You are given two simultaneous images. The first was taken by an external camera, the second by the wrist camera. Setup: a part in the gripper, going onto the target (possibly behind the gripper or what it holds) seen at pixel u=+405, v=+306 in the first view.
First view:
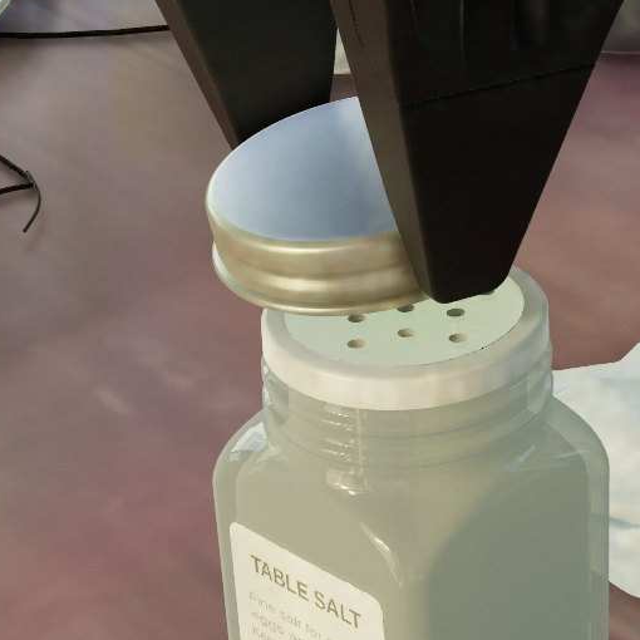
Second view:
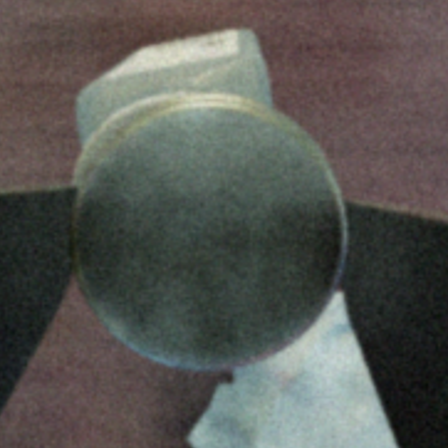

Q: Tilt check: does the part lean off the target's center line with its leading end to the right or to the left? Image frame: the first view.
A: right

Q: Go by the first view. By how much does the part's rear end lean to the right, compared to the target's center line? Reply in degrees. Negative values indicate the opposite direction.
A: -8

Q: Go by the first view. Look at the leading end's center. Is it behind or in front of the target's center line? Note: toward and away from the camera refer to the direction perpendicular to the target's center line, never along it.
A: behind

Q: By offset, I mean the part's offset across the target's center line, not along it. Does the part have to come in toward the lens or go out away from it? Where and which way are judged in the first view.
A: in

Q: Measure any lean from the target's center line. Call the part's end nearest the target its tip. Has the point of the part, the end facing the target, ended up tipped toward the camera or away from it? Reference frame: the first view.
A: Away from it

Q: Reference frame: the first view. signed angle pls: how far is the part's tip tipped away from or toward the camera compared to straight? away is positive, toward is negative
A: +4°

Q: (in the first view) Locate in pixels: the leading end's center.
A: [373, 229]

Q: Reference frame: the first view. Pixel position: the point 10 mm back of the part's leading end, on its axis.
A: [359, 166]

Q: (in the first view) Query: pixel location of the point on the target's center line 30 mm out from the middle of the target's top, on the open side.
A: [394, 104]

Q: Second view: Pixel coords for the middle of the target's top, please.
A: [175, 207]

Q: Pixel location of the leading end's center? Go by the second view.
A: [209, 225]

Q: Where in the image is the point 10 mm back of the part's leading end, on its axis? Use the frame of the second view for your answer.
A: [209, 240]

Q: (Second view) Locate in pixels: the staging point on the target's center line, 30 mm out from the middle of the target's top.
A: [155, 282]

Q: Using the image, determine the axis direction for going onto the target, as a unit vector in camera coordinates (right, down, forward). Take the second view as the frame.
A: [0.02, -0.31, 0.95]

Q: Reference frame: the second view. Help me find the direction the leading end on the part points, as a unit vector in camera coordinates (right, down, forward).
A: [0.00, -0.17, 0.99]

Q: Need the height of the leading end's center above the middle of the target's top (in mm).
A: 9.2

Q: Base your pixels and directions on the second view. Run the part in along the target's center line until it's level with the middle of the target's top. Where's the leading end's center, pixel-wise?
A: [211, 206]

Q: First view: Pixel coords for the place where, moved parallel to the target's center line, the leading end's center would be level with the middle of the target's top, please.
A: [376, 289]

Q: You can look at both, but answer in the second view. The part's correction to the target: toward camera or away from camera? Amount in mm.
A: Away from camera, 1.3 mm.

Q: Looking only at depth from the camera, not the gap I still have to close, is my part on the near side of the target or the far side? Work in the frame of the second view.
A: It's on the near side.
